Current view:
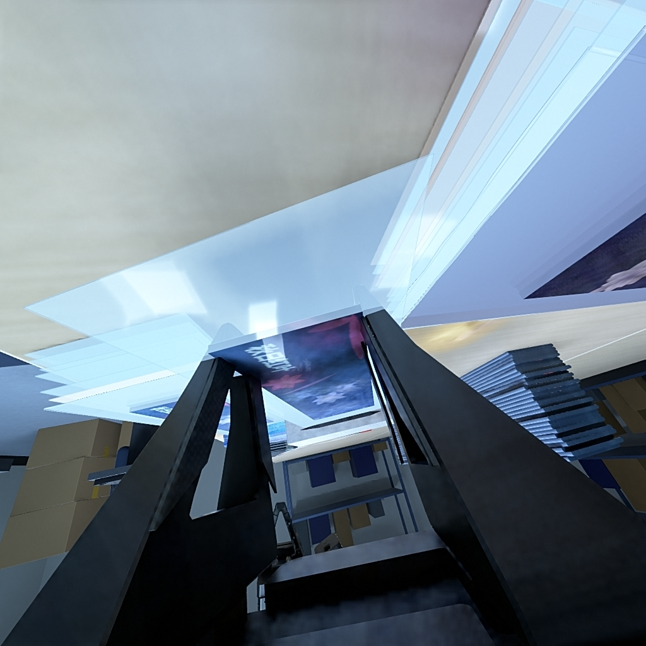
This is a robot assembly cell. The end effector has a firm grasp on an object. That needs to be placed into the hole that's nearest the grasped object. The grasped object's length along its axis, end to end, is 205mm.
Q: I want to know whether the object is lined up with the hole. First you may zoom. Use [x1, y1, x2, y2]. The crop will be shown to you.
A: [110, 200, 480, 570]
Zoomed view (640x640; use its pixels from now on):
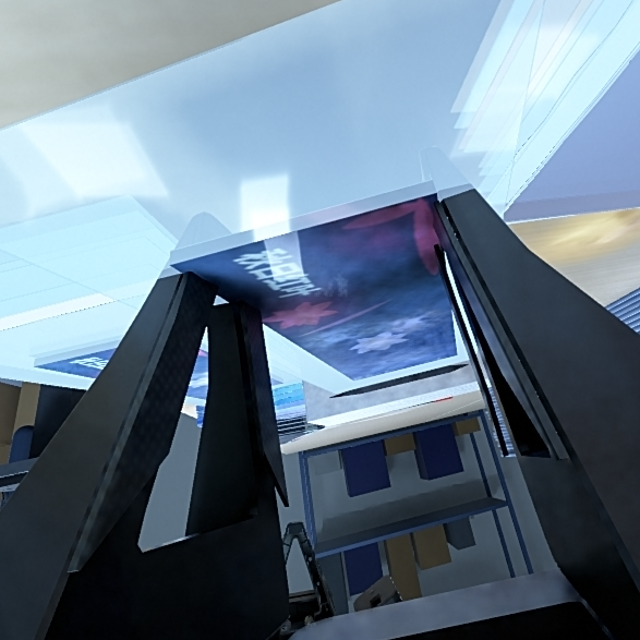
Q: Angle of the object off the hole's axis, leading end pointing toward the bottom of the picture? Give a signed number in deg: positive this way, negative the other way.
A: 1
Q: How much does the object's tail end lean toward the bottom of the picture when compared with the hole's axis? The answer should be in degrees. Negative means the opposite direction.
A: -1
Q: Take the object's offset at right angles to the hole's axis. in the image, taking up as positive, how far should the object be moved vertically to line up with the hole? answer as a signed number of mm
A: -1.2 mm
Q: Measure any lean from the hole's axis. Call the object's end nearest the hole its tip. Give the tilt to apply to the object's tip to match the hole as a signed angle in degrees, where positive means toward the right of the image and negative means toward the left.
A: -6°
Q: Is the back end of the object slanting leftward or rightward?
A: It slants leftward.
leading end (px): (404, 376)
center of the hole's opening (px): (399, 381)
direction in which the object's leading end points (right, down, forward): [0.19, 0.49, 0.85]
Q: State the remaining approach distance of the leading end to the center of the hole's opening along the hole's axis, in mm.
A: Hard to tell when looking along the axis: about 1 to 26 mm. A look from the side would help.
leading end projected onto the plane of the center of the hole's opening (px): (405, 378)
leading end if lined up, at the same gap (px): (398, 378)
